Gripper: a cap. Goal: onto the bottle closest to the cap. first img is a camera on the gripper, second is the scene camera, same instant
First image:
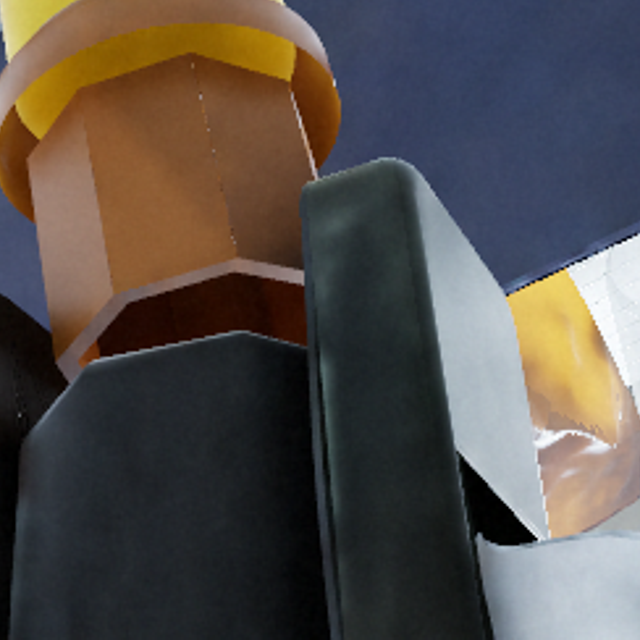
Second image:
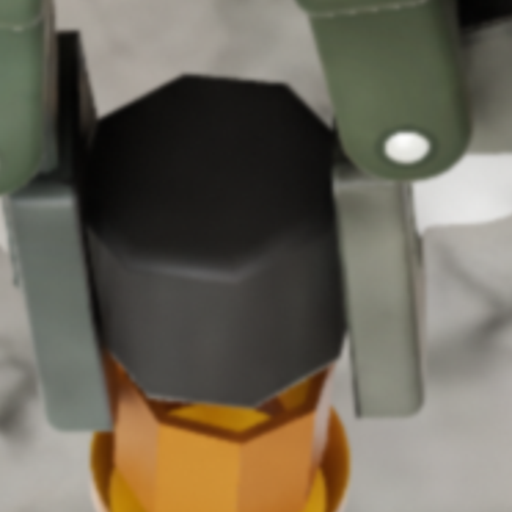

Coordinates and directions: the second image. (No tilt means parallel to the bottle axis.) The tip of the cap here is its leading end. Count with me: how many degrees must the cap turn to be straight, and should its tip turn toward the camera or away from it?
4 degrees, away from the camera.
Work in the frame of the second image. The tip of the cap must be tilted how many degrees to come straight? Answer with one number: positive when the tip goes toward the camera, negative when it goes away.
-4°
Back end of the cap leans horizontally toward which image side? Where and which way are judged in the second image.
Left
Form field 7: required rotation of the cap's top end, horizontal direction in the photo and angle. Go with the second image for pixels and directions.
Right, 7°
